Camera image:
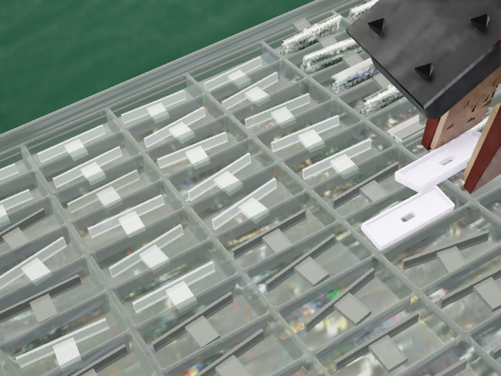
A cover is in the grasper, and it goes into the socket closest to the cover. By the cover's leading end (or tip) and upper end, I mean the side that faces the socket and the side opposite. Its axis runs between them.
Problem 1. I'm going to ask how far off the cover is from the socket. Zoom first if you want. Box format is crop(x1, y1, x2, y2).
crop(231, 70, 501, 340)
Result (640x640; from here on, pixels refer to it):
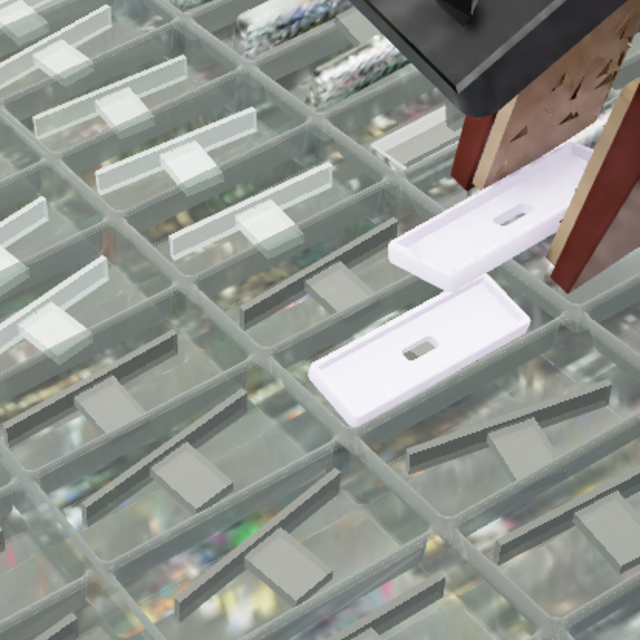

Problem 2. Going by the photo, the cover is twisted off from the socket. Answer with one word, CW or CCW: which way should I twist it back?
CW

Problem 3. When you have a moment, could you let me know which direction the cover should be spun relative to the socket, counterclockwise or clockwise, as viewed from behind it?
Clockwise

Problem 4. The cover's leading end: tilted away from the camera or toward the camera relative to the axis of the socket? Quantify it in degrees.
toward, 7°

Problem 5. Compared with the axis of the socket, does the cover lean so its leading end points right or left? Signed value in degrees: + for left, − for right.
-1

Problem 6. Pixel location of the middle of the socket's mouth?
(512, 413)

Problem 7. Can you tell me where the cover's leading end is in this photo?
(513, 224)

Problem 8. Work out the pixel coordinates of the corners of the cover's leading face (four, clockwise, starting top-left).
(386, 262), (571, 158), (638, 186), (450, 296)

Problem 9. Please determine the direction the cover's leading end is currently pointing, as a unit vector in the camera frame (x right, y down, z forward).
[0.15, 0.83, 0.54]

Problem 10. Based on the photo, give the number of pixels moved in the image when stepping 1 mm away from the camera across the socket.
4.7

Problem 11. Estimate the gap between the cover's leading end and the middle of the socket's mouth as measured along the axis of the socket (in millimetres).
36.5 mm

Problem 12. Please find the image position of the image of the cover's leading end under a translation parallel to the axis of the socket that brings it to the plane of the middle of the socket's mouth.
(515, 414)
